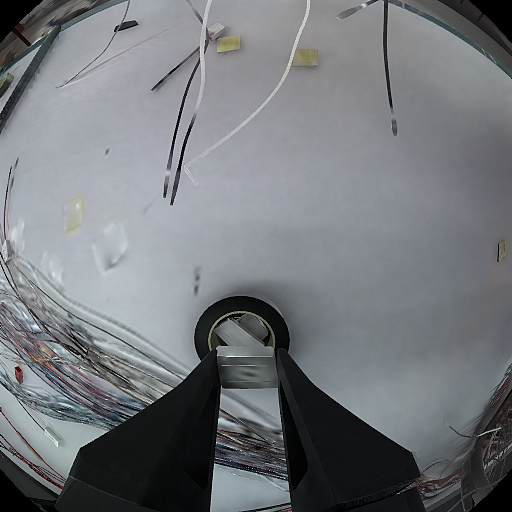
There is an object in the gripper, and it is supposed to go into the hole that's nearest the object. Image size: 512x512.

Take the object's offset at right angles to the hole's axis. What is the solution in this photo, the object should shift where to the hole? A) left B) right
A

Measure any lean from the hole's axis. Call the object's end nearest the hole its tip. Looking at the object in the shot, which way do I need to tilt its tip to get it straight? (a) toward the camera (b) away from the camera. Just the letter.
b
